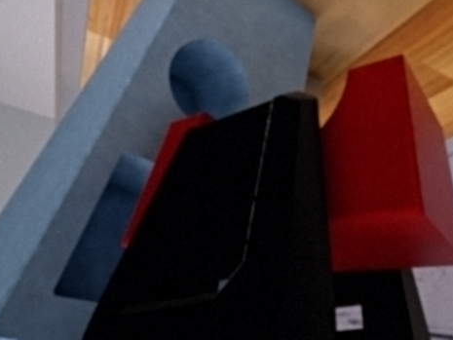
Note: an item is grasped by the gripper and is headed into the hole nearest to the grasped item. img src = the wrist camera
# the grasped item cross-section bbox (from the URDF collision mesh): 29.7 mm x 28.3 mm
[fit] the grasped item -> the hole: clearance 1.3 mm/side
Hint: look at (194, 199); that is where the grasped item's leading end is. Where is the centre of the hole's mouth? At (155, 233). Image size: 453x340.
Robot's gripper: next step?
Tilt the item's back end 12° towards the camera, pivoting on its leading end. Move the item 6.4 mm down in the image and 4.3 mm towards the camera. Then guide it straight in.
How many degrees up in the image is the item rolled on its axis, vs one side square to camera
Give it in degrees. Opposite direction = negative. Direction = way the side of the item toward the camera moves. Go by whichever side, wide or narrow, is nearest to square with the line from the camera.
27
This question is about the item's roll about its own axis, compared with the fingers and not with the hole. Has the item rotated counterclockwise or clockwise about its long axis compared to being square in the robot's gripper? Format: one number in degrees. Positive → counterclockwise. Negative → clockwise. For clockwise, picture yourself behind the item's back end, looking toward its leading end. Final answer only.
-2
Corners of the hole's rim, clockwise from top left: (123, 149), (223, 192), (187, 317), (50, 294)
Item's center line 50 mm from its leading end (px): (384, 167)
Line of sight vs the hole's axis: 27°
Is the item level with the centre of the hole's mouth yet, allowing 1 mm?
No
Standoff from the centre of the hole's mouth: 10.8 mm
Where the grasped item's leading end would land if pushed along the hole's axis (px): (171, 203)
